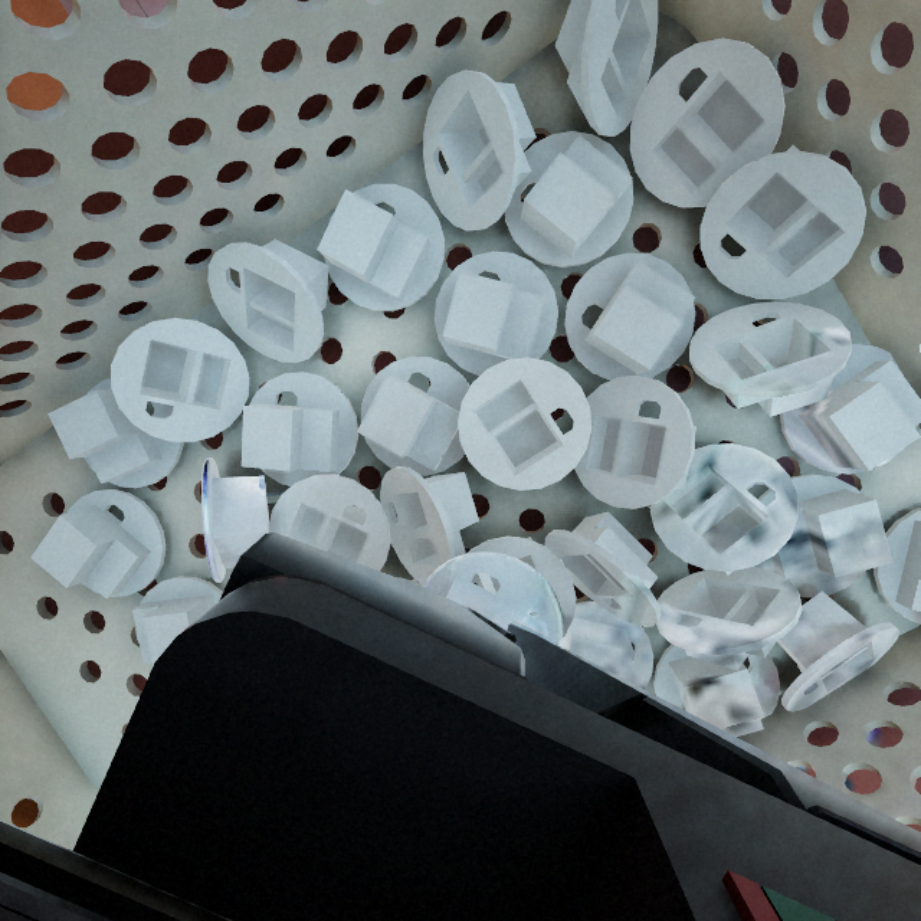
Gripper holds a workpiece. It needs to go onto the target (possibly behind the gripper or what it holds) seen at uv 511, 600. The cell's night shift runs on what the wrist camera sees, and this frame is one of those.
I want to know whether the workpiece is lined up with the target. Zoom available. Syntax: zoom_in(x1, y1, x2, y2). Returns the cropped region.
zoom_in(270, 500, 540, 770)
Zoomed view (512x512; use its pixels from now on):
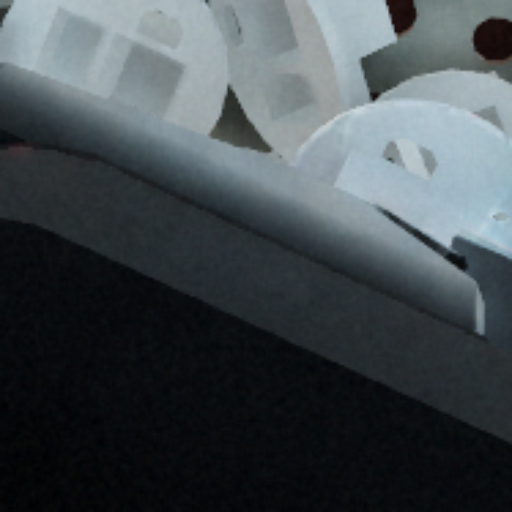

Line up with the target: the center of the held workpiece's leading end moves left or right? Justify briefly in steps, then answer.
Leading end at (413, 227), target at (457, 191)
Gap along the axis ≈ 18.4 mm
Pushed straight on, it lands at (419, 173)
Its miss has a component of 39.1 px left
Scale that way ≈ 7.3 px/mm
Offset = 39.1 / 7.3 = 5.4 mm
So: right

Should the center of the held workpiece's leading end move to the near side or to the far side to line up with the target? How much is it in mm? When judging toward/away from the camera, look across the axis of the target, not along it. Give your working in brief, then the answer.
Leading end at (413, 227), target at (457, 191)
Gap along the axis ≈ 18.4 mm
Pushed straight on, it lands at (419, 173)
Its miss has a component of 14.9 px to the near side
Scale that way ≈ 6.97 px/mm
Offset = 14.9 / 6.97 = 2.1 mm
So: far side, 2.1 mm

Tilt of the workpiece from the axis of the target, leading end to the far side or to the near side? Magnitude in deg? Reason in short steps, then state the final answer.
Leading end at (413, 227)
10 mm back along its center line: (407, 269)
If it were straight, that would be at (408, 264)
The difference has a component of 6.0 px to the far side
At about 8.65 px/mm, that's 6.0 / 8.65 = 0.7 mm
Its back end leans asin(0.7 / 10) = 4° that way, so its leading end points to the near side
So: near side, 4°
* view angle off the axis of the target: 21°
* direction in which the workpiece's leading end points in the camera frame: [0.12, -0.18, 0.98]
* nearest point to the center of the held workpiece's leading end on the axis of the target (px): (456, 248)
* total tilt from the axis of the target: 4°
